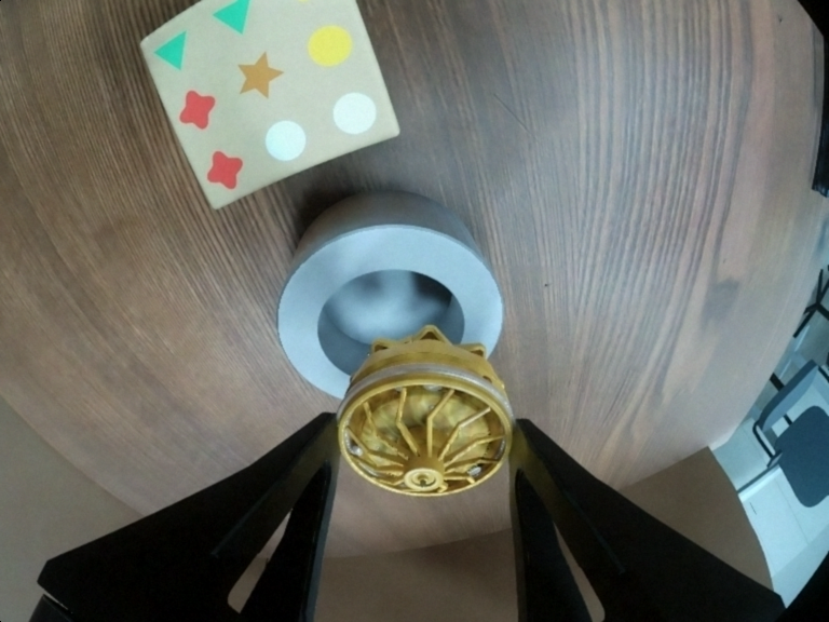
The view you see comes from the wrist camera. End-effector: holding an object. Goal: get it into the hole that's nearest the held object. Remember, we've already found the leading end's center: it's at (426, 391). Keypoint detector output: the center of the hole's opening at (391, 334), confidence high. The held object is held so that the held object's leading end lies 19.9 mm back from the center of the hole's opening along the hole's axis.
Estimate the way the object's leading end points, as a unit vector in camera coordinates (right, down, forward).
[0.05, -0.44, 0.89]
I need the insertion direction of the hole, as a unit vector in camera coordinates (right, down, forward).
[-0.11, -0.59, 0.80]
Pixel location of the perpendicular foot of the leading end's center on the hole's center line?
(395, 375)
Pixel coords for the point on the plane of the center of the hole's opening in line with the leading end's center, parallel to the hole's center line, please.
(419, 350)
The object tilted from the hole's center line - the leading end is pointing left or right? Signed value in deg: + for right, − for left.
8
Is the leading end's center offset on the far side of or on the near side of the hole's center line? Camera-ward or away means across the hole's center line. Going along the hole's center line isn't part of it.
far side
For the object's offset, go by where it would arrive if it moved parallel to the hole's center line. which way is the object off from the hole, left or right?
right
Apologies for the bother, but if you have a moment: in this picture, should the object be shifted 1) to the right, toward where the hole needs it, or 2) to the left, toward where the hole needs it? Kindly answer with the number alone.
2
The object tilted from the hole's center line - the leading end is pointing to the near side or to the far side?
far side
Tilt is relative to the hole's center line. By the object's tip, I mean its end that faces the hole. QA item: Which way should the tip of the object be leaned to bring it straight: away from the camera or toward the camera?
The tip should be leaned 11° toward the camera.
